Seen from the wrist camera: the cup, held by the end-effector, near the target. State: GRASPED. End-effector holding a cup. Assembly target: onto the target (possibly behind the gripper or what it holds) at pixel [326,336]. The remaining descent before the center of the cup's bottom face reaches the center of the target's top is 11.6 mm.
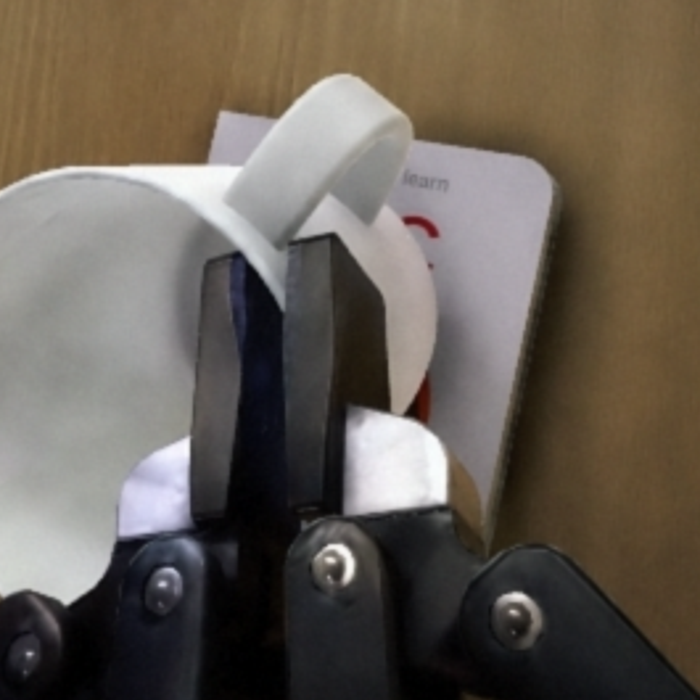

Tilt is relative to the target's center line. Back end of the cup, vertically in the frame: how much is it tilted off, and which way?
14°, down
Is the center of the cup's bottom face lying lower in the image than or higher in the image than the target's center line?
Higher
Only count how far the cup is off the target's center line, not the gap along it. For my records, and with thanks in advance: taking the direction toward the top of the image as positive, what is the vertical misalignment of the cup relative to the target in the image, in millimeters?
+6.0 mm
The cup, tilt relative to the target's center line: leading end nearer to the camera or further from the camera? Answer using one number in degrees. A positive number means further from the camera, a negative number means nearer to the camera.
+5
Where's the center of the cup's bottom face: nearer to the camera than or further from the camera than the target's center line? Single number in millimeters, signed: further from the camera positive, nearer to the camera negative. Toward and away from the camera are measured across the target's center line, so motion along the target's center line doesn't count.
+1.7
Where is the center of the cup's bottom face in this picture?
x=302, y=307
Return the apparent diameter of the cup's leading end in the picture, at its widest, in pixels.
276
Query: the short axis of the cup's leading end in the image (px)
249
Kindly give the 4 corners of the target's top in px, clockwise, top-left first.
x=218, y=109, x=561, y=160, x=464, y=623, x=126, y=485
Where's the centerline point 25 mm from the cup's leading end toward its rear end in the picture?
x=259, y=330
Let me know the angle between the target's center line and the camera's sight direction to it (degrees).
24
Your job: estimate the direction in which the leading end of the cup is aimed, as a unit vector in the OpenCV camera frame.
[0.38, -0.07, 0.92]
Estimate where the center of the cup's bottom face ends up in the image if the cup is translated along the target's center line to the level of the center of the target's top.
x=323, y=310
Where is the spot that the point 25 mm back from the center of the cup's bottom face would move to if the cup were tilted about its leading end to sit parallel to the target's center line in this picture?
x=251, y=299
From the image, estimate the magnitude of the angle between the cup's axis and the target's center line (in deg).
15
